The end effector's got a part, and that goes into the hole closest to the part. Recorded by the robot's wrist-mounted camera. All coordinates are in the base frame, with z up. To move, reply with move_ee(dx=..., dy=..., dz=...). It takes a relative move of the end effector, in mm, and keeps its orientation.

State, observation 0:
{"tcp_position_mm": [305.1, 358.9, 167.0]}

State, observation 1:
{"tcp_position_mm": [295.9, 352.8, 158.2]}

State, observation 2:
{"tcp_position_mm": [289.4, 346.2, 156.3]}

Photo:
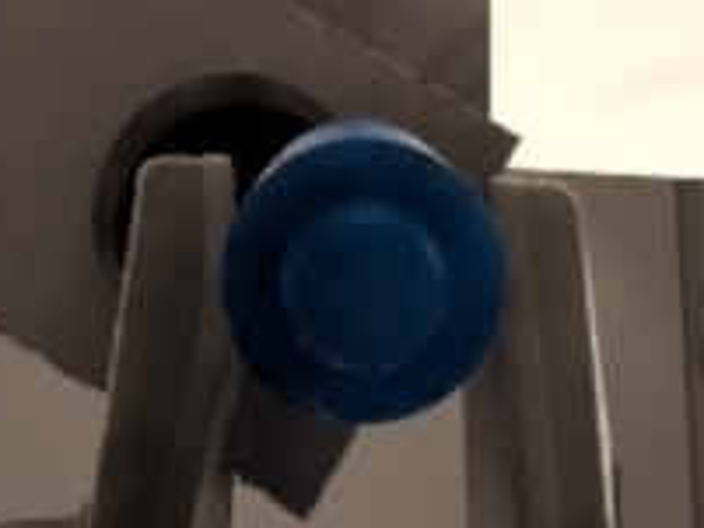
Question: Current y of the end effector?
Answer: 346.2
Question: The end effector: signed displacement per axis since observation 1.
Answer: [-6.5, -6.6, -1.9]
